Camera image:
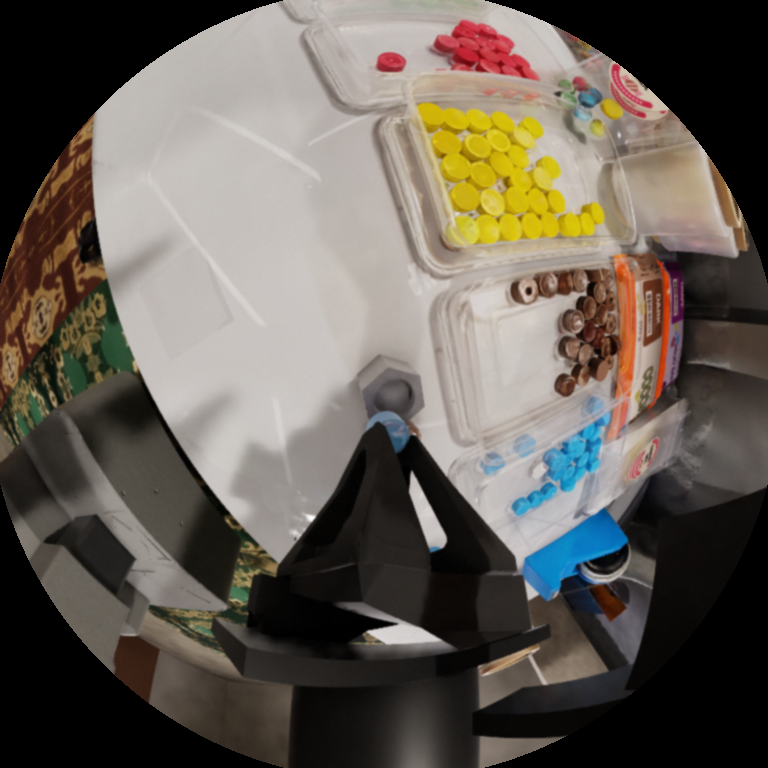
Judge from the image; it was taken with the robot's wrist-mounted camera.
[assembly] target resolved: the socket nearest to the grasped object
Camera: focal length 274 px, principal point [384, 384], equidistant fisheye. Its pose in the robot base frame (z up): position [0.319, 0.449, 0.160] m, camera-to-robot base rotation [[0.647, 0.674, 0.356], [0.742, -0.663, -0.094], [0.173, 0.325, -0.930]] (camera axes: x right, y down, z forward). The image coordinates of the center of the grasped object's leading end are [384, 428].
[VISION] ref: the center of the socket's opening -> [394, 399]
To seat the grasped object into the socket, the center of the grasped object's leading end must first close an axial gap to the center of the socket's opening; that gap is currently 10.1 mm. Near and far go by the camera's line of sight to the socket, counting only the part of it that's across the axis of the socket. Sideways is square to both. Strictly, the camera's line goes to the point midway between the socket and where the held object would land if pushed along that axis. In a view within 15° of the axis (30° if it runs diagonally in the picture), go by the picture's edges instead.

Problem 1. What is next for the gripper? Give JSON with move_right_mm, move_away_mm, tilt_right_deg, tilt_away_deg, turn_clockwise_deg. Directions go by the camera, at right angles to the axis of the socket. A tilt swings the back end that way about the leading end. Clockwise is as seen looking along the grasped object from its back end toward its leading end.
{"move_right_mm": 10.9, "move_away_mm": -7.8, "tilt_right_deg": -5, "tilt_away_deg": 0, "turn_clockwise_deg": 0}
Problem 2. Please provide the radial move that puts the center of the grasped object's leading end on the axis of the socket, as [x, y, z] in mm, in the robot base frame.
[-3.9, 12.8, 0.0]
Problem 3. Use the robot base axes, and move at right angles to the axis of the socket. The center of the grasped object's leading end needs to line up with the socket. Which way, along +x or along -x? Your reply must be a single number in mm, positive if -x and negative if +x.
3.9
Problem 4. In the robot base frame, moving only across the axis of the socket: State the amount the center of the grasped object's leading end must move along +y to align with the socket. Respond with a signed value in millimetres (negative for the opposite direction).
12.8
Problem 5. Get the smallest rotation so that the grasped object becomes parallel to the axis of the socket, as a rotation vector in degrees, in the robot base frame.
[5, -1, 0]
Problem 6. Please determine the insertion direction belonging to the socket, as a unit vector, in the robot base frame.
[0.00, 0.00, -1.00]
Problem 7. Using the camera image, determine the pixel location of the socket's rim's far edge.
[401, 416]
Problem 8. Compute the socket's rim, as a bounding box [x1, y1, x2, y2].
[372, 378, 415, 418]
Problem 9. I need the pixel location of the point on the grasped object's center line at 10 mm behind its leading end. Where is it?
[389, 436]
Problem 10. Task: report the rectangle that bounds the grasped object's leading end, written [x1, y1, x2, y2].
[366, 410, 402, 444]
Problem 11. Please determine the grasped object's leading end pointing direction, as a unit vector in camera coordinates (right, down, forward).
[-0.25, -0.28, 0.93]
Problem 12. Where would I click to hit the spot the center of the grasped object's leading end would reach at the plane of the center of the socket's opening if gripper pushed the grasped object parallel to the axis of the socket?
[381, 419]
